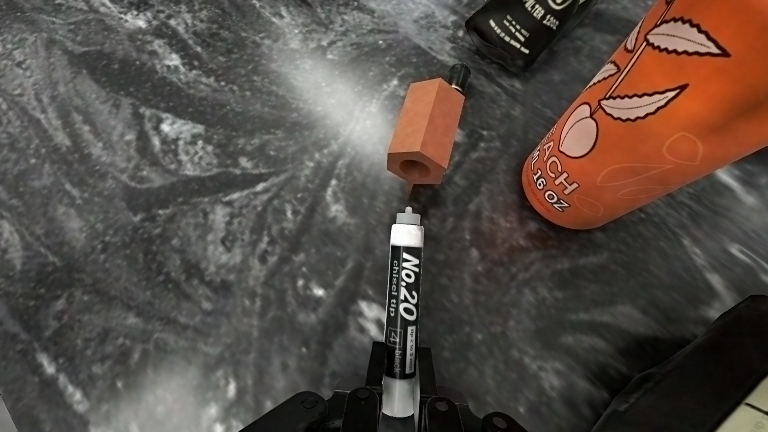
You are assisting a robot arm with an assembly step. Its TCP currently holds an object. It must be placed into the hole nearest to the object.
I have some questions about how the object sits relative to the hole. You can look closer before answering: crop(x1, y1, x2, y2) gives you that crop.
crop(290, 110, 540, 360)
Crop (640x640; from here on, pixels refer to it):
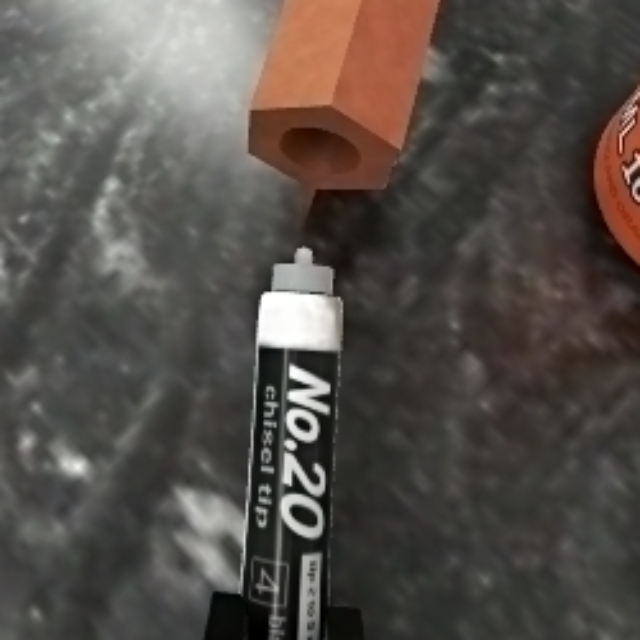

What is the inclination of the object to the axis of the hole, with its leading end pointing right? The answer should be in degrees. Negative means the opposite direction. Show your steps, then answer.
Leading end at (304, 247)
50 mm back along its center line: (290, 490)
If it were straight, that would be at (236, 483)
The difference has a component of 56.5 px right
At about 5.14 px/mm, that's 56.5 / 5.14 = 11.0 mm
Its rear end leans asin(11.0 / 50) = 13° that way, so its leading end points left
=> -13

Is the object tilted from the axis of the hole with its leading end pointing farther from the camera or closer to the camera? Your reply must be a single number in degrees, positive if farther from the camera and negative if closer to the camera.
-15

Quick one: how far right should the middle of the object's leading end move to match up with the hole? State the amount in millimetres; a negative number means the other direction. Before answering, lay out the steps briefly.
Leading end at (304, 247), hole at (319, 151)
Gap along the axis ≈ 23.0 mm
Pushed straight in, it lands at (331, 154)
Its miss has a component of 12.2 px right
Scale that way ≈ 4.56 px/mm
Offset = 12.2 / 4.56 = 2.7 mm
=> -2.7
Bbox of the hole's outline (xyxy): [278, 127, 361, 173]
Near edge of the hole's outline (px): (325, 129)
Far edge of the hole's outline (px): (314, 170)
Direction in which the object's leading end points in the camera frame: [0.07, -0.99, 0.10]
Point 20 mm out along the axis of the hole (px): (295, 231)
